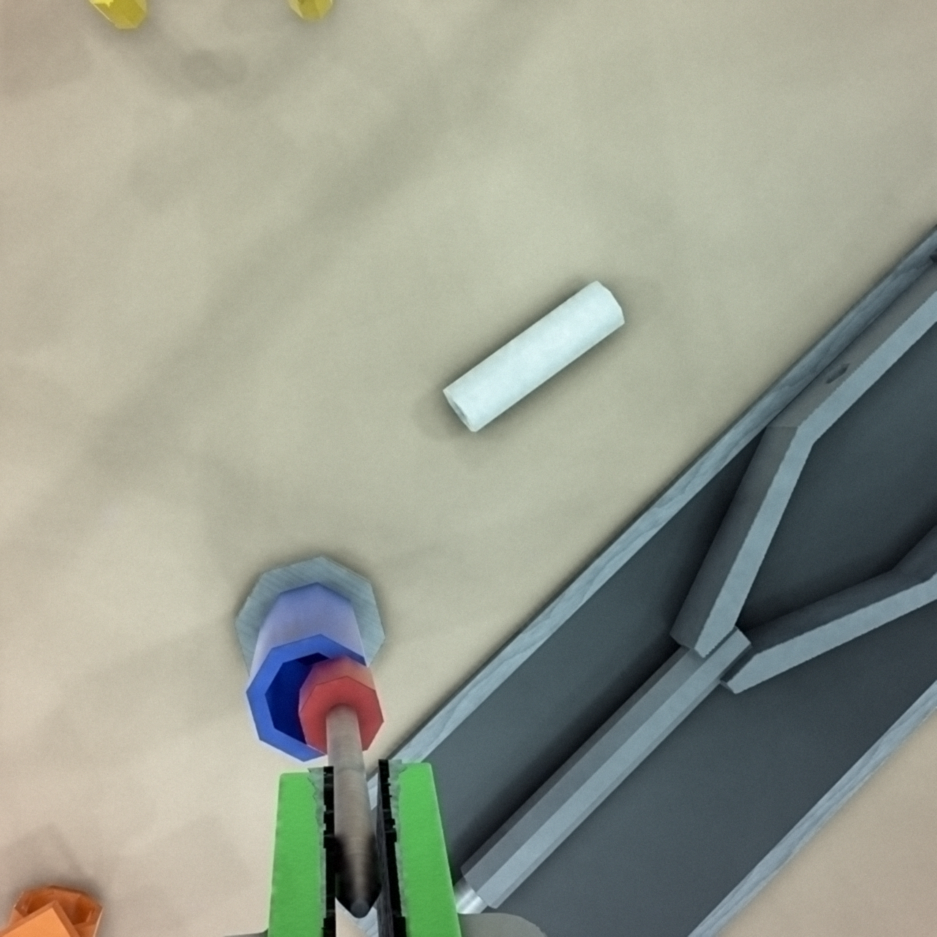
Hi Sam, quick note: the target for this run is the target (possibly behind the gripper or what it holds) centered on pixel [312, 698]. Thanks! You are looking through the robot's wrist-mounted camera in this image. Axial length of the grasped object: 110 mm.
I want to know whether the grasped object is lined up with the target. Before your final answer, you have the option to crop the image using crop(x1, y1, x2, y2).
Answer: crop(200, 570, 470, 840)
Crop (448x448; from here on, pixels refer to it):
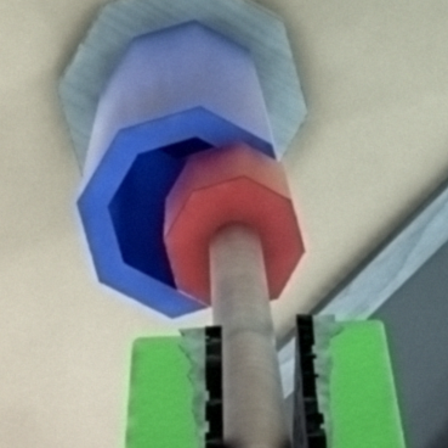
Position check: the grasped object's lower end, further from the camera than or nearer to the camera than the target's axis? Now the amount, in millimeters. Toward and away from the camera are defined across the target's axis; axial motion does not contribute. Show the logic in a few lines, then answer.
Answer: Leading end at x=231, y=204, target at x=186, y=213
Gap along the axis ≈ 0.3 mm
Pushed straight in, it lands at x=231, y=204
Its miss has a component of 4.3 px nearer to the camera
Scale that way ≈ 6.58 px/mm
Offset = 4.3 / 6.58 = 0.7 mm
Answer: 0.7 mm nearer
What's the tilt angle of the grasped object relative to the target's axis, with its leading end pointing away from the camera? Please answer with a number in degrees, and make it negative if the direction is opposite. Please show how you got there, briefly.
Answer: Leading end at x=231, y=204
50 mm back along its center line: x=242, y=316
If it were straight, that would be at x=244, y=322
The difference has a component of 5.9 px nearer to the camera
At about 8.25 px/mm, that's 5.9 / 8.25 = 0.7 mm
Its rear end leans asin(0.7 / 50) = 1° that way, so its leading end points further from the camera
Answer: 1
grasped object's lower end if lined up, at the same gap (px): x=186, y=213
